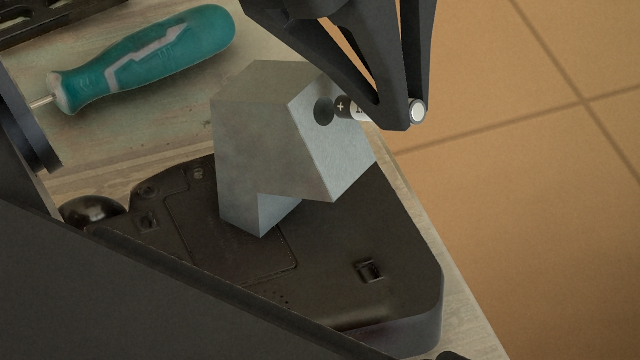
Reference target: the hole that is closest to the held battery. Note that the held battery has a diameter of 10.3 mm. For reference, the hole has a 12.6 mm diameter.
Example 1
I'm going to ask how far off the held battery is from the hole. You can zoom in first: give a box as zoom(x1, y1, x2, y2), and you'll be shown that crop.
zoom(280, 50, 380, 150)
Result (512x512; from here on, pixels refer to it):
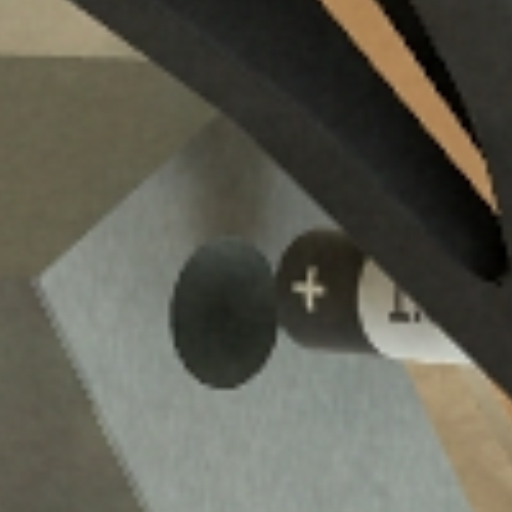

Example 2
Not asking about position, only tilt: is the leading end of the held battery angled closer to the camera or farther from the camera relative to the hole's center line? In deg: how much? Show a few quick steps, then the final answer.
If it were straight, the held battery would be seen about 44° from end-on
It's seen about 45° from end-on
Its rear end leans 45 - 44 = 1° farther from the camera, so its leading end points closer to the camera
So: 1° closer
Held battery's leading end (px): (304, 288)
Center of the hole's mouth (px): (225, 313)
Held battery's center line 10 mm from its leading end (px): (392, 294)
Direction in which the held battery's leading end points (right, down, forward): [-0.70, -0.08, 0.71]
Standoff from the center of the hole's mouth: 10.0 mm
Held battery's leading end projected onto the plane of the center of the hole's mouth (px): (220, 282)
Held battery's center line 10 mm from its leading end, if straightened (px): (391, 293)
